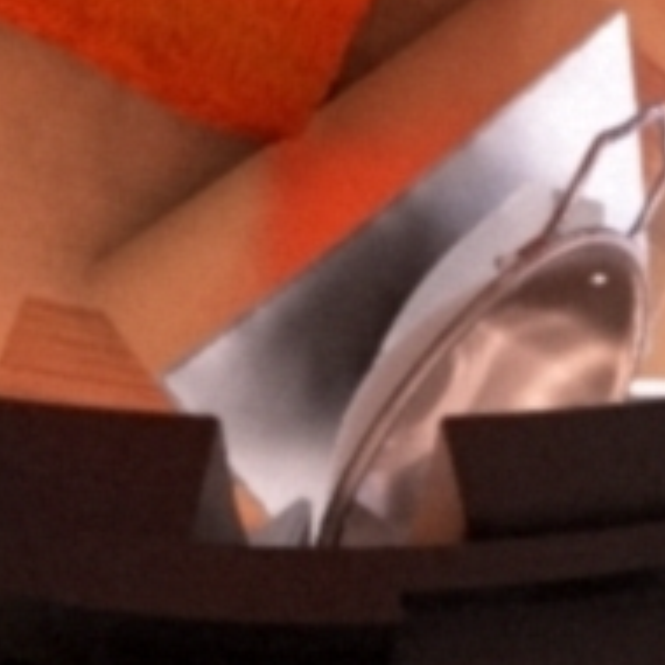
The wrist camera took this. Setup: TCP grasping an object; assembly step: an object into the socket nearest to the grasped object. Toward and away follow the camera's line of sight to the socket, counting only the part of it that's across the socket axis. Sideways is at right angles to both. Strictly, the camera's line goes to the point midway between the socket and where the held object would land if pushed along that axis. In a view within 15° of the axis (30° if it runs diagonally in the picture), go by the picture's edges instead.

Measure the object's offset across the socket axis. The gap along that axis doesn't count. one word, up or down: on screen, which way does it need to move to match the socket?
up
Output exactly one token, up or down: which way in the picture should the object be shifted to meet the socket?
up
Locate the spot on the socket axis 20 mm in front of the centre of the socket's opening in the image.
(554, 385)
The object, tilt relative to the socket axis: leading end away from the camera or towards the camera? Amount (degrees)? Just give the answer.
towards, 1.5°
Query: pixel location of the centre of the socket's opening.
(496, 347)
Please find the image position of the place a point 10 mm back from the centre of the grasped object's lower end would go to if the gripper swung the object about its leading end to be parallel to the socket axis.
(441, 414)
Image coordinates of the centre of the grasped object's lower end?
(412, 391)
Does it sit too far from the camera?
No.
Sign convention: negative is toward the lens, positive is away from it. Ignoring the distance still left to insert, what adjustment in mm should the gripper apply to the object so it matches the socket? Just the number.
24.8
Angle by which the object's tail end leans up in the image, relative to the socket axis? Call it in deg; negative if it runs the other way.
3.8
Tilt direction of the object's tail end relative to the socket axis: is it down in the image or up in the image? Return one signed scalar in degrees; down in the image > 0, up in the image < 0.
-3.8
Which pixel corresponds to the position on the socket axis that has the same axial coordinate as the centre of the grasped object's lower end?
(506, 354)
